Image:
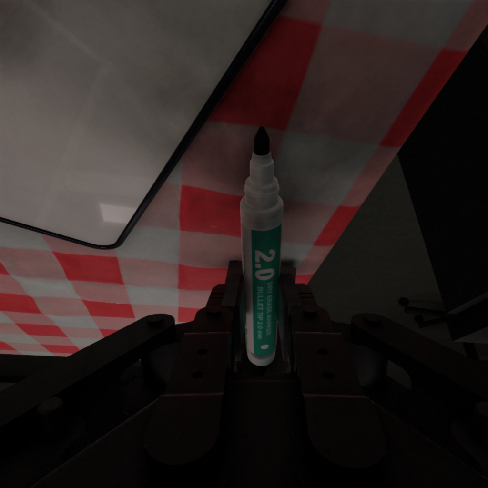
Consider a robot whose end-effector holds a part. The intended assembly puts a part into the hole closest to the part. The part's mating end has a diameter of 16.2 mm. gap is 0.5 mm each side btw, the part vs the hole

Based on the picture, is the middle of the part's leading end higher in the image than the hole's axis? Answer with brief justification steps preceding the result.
Leading end at [261, 354], hole at [251, 365]
Gap along the axis ≈ 6.9 mm
Pushed straight in, it lands at [261, 357]
Its miss has a component of 7.5 px up in the image
Scale that way ≈ 1.82 px/mm
Offset = 7.5 / 1.82 = 4.1 mm
=> yes
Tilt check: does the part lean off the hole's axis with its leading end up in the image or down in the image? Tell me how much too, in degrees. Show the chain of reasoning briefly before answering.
Leading end at [261, 354]
50 mm back along its center line: [261, 292]
If it were straight, that would be at [262, 325]
The difference has a component of 35.6 px up in the image
At about 2.13 px/mm, that's 35.6 / 2.13 = 16.7 mm
Its tail end leans asin(16.7 / 50) = 20° that way, so its leading end points down in the image
=> down, 20°
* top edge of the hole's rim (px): [251, 350]
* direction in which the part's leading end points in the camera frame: [0.03, 0.78, 0.63]
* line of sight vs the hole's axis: 12°
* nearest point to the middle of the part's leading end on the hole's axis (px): [251, 362]
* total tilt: 20°
